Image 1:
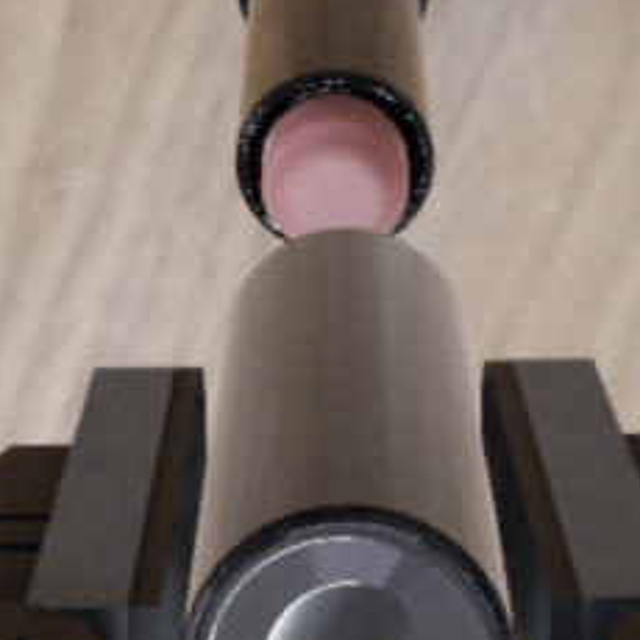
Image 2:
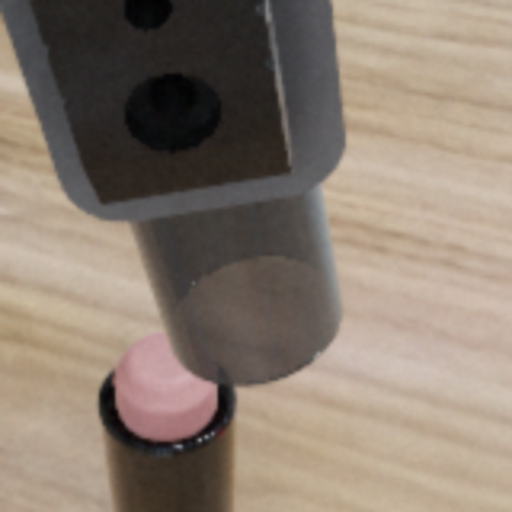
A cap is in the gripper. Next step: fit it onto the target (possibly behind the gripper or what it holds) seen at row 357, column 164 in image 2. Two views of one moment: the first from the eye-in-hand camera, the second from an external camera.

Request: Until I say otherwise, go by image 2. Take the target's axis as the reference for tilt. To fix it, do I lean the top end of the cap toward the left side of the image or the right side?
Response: Right side
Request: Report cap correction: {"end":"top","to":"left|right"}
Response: {"end":"top","to":"right"}
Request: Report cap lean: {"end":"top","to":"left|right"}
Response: {"end":"top","to":"left"}
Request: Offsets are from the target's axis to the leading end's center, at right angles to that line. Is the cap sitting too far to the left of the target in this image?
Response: No
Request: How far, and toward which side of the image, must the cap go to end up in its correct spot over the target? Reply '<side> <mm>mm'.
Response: left 9.7mm
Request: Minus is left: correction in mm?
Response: -9.7 mm
